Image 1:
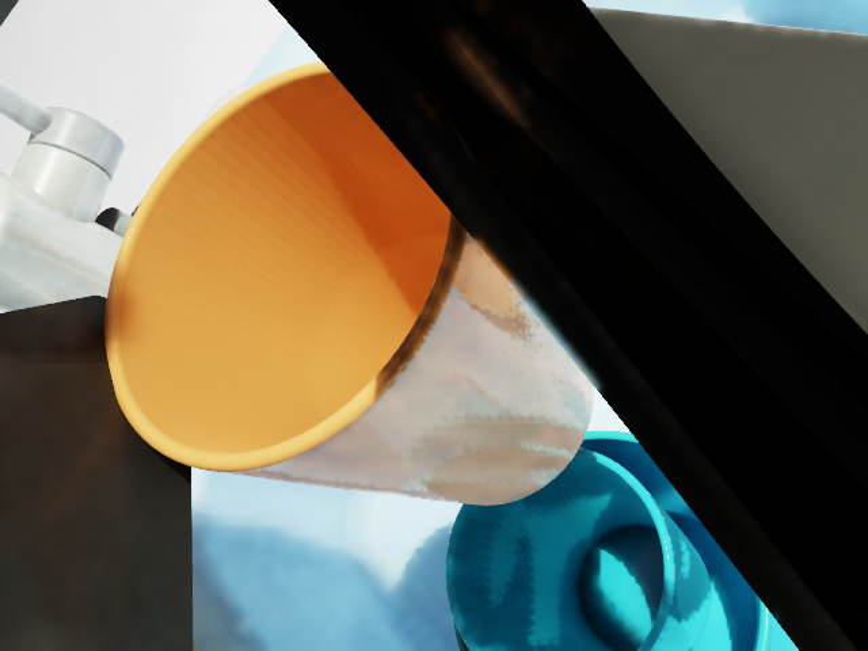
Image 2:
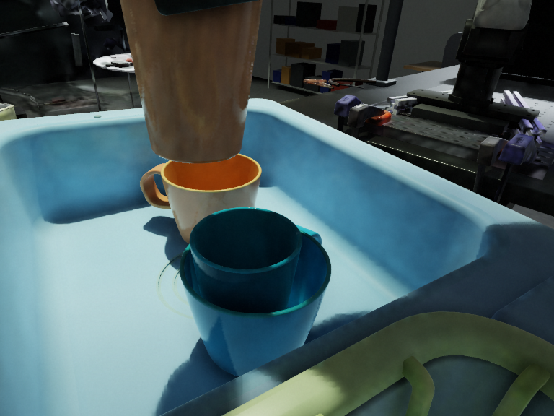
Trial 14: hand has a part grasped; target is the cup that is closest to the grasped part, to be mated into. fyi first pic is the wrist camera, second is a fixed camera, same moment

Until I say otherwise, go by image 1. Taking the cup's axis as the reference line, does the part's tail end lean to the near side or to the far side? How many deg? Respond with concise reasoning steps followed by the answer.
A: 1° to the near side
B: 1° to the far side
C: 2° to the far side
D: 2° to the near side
Leading end at (495, 401)
50 mm back along its center line: (281, 258)
If it were straight, that would be at (264, 257)
The difference has a component of 14.8 px to the near side
At about 7.05 px/mm, that's 14.8 / 7.05 = 2.1 mm
Its tail end leans asin(2.1 / 50) = 2° that way, so its leading end points to the far side
Answer: D
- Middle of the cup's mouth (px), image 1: (549, 564)
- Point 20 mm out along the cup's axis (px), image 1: (497, 549)
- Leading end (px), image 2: (197, 148)
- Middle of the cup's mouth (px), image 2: (246, 234)
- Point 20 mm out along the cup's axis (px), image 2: (247, 185)
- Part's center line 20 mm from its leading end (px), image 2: (195, 88)
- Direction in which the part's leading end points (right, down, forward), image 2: [-0.08, 0.88, 0.47]
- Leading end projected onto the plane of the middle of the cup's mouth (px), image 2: (201, 219)
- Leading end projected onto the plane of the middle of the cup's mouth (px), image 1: (567, 447)

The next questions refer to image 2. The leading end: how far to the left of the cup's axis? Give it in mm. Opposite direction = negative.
16.5

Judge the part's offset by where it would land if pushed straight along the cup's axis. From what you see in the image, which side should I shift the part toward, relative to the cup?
The right

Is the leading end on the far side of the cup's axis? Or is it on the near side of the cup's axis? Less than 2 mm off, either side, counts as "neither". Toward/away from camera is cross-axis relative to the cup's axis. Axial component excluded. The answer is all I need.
Far side

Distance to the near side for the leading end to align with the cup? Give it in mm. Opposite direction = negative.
11.6
